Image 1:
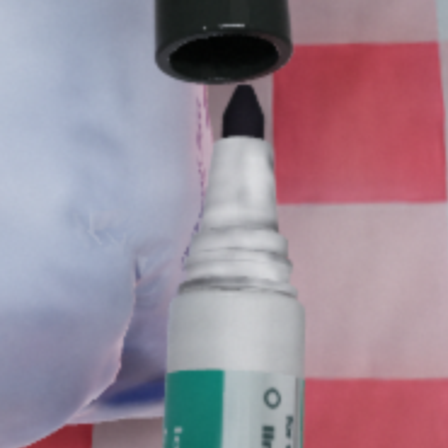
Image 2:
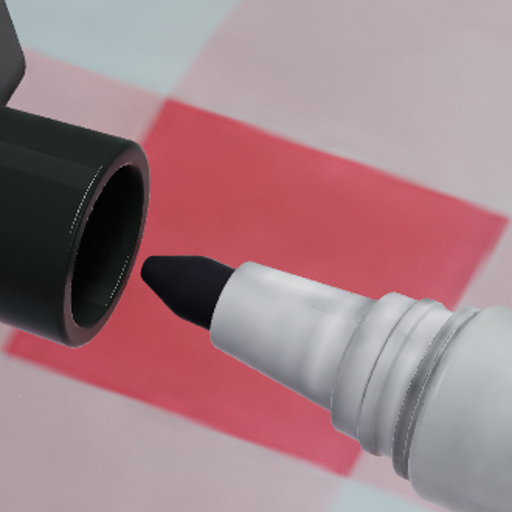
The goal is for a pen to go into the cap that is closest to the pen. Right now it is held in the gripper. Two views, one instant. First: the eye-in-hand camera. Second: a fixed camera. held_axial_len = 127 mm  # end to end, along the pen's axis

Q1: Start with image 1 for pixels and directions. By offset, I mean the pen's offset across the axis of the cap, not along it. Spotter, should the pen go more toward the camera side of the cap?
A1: Yes
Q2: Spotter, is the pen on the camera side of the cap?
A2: No
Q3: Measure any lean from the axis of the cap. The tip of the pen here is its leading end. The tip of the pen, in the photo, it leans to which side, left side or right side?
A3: right
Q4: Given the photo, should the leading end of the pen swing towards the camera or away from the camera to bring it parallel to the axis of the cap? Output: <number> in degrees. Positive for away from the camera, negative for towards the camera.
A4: 2
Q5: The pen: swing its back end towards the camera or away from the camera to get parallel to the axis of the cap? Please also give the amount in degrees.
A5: towards, 2°
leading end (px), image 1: (244, 85)
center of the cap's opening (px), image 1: (223, 58)
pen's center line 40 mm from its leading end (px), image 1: (233, 418)
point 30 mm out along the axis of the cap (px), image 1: (238, 307)
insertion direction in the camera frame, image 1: [-0.03, -0.96, 0.26]
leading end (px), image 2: (144, 266)
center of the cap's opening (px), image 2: (107, 246)
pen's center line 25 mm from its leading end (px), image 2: (435, 391)
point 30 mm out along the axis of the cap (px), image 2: (474, 362)
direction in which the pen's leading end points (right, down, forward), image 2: [-0.87, -0.36, 0.34]
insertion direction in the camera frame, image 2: [-0.91, -0.28, 0.32]
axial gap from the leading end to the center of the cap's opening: 1.8 mm
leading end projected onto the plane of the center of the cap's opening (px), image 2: (123, 259)
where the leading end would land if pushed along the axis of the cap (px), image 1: (243, 71)
